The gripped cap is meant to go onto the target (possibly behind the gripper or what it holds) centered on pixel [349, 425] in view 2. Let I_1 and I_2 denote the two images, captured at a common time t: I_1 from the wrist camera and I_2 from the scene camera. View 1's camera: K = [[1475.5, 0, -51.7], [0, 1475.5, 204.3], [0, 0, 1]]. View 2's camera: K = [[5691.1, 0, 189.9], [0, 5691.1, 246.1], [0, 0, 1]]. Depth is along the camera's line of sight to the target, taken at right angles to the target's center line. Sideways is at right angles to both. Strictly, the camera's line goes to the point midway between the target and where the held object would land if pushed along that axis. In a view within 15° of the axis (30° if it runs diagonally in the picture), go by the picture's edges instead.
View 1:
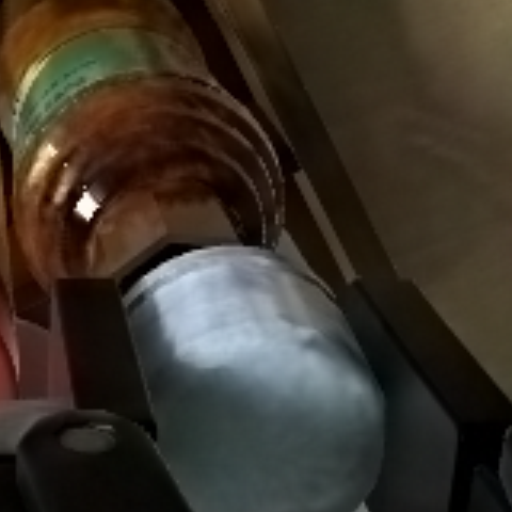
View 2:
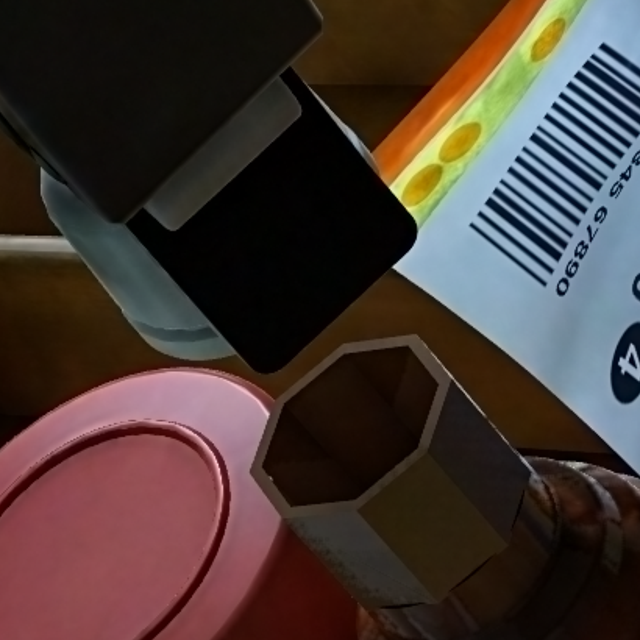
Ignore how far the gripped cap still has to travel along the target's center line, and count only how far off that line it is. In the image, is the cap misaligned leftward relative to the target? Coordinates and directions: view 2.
No
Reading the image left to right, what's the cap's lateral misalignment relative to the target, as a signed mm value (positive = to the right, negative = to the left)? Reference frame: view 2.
+5 mm
